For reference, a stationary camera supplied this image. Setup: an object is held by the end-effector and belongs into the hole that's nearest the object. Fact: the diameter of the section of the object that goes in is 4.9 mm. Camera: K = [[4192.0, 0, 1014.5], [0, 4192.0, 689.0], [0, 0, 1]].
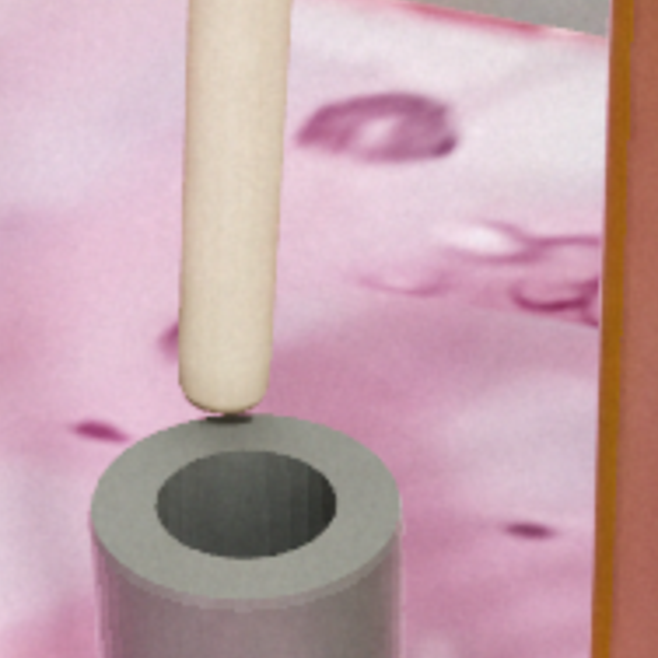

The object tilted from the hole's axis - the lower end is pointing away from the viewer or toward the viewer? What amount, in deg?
toward, 6.1°
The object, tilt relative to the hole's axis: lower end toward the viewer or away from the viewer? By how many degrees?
toward, 6.1°
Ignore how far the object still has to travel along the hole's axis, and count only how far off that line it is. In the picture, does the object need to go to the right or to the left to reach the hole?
It needs to go to the right.
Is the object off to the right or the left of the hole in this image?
The left
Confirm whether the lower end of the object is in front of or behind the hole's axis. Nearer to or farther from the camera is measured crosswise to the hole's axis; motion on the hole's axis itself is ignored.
behind
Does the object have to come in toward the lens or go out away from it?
in
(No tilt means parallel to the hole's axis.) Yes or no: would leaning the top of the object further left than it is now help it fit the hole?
yes
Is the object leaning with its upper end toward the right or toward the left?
Its upper end is leaning toward the right.
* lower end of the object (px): [222, 400]
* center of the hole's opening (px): [246, 503]
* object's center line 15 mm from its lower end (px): [234, 129]
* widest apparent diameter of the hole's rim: 182 px
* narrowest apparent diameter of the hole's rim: 109 px
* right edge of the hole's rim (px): [337, 501]
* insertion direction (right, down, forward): [-0.09, 0.77, 0.64]
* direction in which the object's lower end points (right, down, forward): [-0.14, 0.83, 0.54]
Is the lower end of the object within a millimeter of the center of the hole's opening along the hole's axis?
yes
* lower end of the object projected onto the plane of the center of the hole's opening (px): [223, 408]
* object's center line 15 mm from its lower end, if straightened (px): [212, 145]
